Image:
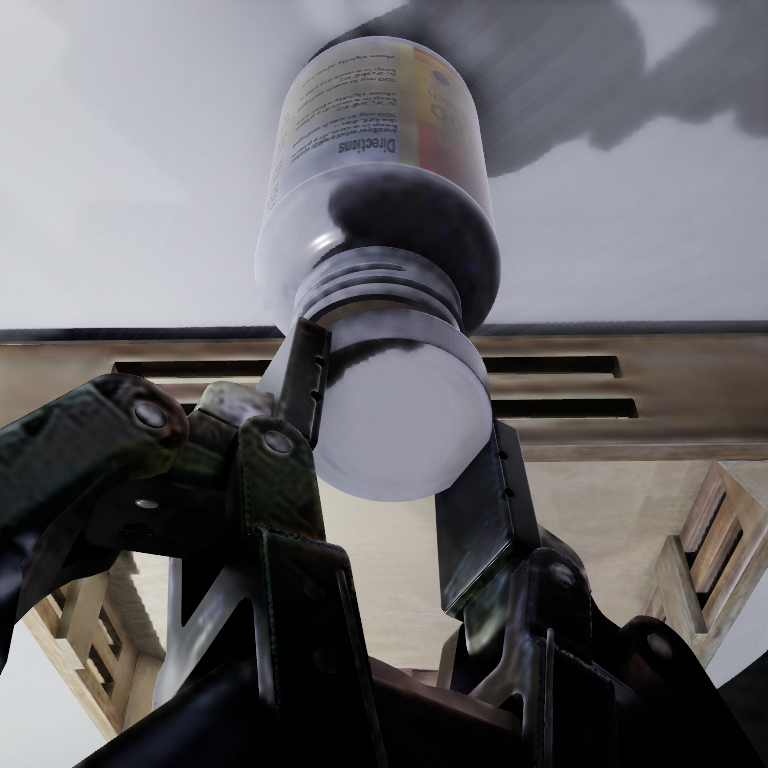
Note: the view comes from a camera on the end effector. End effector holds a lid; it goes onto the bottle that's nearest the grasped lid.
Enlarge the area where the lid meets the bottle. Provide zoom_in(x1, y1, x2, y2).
zoom_in(240, 240, 560, 560)
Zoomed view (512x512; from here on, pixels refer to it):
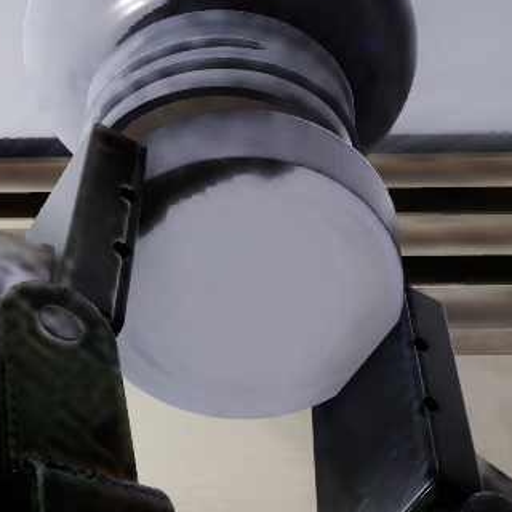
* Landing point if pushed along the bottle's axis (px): (241, 212)
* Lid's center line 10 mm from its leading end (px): (241, 292)
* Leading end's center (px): (242, 246)
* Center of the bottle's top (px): (219, 189)
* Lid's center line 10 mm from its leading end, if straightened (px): (242, 305)
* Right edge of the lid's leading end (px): (398, 247)
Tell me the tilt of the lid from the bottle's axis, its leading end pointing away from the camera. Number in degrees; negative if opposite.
13.2
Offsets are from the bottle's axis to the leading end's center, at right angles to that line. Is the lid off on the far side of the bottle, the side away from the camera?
Yes
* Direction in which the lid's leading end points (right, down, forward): [0.01, -0.54, 0.84]
